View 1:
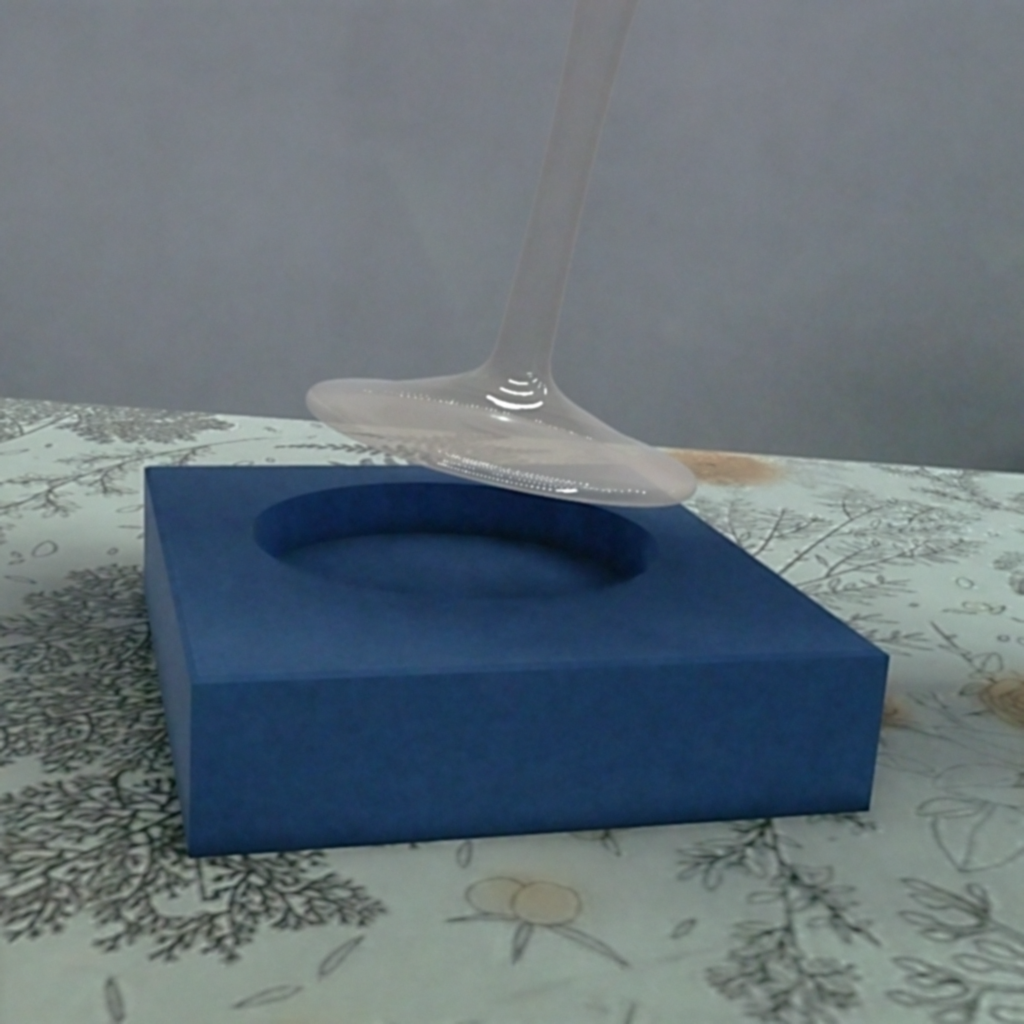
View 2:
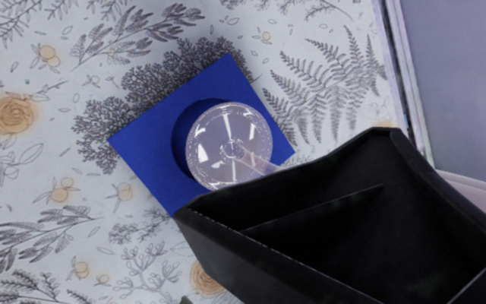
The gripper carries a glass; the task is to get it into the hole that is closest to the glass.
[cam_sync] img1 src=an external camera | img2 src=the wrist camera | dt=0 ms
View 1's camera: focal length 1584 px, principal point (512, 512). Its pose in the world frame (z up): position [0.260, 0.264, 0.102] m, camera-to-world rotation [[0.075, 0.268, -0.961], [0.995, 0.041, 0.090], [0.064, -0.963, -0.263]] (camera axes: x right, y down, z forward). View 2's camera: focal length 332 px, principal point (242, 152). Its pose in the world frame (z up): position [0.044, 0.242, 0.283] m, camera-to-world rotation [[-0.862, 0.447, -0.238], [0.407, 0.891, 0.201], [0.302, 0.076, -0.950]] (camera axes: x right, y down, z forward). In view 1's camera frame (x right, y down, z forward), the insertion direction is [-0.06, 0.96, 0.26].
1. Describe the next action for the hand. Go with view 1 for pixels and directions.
Tilt the glass's tail end 10 degrees left and 2 degrees towards the camera, pivoting on its leading end. Move the glass 6.8 mm left and 5.6 mm towards the camera. Then guide it straight in.
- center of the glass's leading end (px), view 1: (500, 446)
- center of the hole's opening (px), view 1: (456, 533)
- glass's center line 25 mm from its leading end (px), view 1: (533, 307)
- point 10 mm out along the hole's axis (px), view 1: (459, 478)
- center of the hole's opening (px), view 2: (216, 141)
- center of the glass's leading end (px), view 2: (230, 148)
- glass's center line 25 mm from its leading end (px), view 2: (243, 155)
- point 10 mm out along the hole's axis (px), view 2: (219, 142)
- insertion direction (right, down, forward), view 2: [-0.30, -0.08, 0.95]
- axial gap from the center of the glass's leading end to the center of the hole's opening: 14.6 mm
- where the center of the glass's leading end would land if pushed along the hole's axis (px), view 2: (225, 147)
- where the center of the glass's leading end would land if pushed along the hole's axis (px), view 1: (495, 527)

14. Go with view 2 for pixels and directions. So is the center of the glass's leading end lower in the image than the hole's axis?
yes
